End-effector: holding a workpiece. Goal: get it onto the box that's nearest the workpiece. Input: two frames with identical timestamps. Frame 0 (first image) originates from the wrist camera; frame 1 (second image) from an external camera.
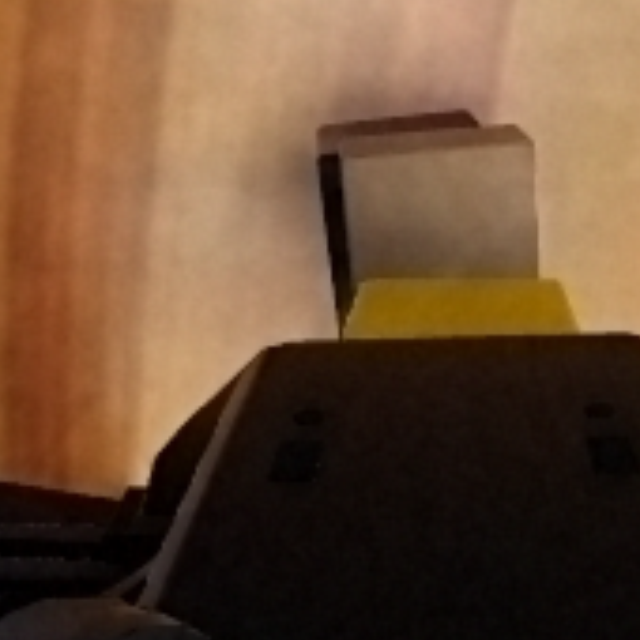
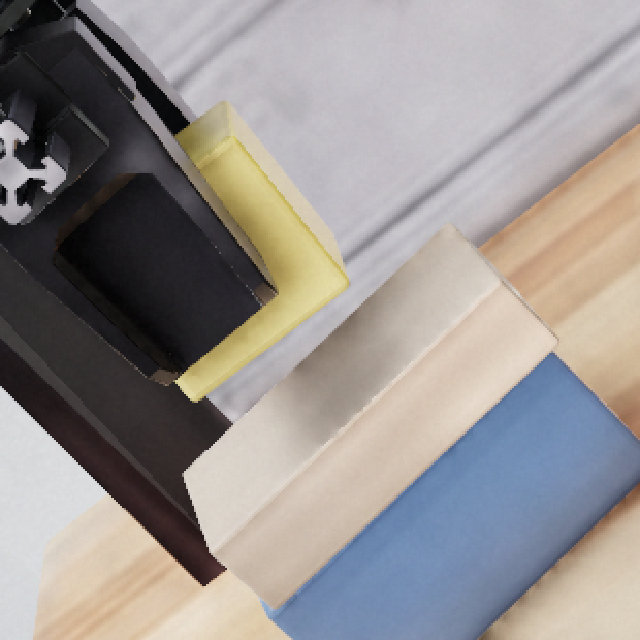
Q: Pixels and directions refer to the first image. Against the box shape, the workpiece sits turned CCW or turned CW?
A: CW

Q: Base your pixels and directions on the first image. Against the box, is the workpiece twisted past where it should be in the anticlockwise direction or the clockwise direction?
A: clockwise

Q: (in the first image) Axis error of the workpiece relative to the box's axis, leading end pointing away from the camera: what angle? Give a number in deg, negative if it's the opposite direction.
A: 7

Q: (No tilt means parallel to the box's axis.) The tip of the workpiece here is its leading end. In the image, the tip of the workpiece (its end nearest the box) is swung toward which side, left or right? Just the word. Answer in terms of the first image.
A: right
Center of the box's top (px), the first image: (450, 340)
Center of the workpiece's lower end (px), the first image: (462, 379)
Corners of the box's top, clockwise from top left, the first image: (338, 157), (536, 140), (547, 497), (375, 517)
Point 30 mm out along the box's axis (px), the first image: (478, 427)
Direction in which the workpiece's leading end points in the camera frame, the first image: [-0.03, -0.31, 0.95]
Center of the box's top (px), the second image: (332, 380)
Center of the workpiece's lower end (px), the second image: (268, 318)
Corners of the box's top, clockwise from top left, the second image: (179, 473), (448, 218), (500, 277), (208, 554)
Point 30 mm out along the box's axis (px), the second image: (200, 252)
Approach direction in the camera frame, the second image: [0.66, 0.67, 0.33]
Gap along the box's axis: 15 mm
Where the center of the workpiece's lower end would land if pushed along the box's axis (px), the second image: (332, 380)
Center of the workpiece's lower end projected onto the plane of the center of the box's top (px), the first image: (449, 340)
